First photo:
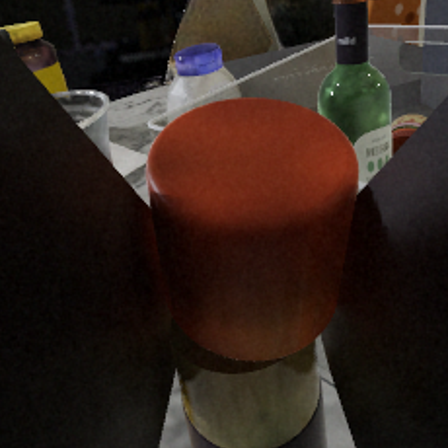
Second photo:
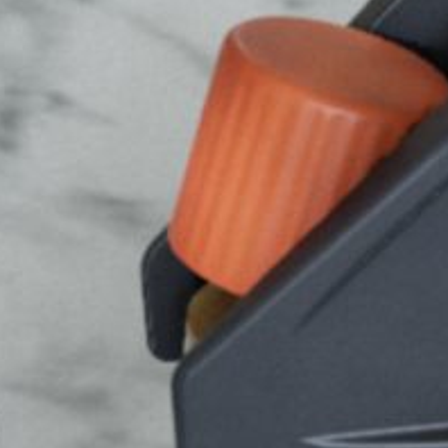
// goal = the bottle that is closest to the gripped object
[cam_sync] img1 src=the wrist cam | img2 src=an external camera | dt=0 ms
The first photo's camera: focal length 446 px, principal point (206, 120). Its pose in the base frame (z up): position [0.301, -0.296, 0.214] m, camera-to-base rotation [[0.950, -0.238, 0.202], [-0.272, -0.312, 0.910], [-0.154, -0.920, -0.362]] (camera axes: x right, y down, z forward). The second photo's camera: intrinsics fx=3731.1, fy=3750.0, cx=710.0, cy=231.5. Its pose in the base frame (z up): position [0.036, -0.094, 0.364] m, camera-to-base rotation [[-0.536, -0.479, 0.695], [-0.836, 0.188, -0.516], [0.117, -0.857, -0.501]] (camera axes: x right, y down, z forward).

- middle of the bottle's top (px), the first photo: (238, 307)
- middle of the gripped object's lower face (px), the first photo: (249, 275)
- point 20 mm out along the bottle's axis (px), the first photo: (217, 184)
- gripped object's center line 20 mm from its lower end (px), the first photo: (250, 161)
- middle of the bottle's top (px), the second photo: (291, 319)
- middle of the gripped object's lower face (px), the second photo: (284, 263)
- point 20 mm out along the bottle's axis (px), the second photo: (303, 142)
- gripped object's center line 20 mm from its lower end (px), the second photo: (337, 78)
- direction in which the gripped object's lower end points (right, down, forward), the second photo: [-0.29, 0.90, 0.34]
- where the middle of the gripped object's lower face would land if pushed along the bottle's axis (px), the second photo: (281, 307)
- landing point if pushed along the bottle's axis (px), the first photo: (253, 303)
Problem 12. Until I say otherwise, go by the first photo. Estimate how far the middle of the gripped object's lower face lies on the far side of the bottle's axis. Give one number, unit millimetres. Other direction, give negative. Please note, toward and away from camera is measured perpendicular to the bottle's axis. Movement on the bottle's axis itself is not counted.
0
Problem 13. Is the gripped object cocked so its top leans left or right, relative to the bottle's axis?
right
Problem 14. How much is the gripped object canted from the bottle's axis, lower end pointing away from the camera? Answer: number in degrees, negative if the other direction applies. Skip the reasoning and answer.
+13
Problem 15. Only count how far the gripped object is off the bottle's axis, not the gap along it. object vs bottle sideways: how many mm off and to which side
2 mm, right
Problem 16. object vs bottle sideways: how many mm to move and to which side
2 mm, left
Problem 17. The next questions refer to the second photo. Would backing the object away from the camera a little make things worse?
Yes
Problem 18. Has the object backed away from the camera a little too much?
Yes
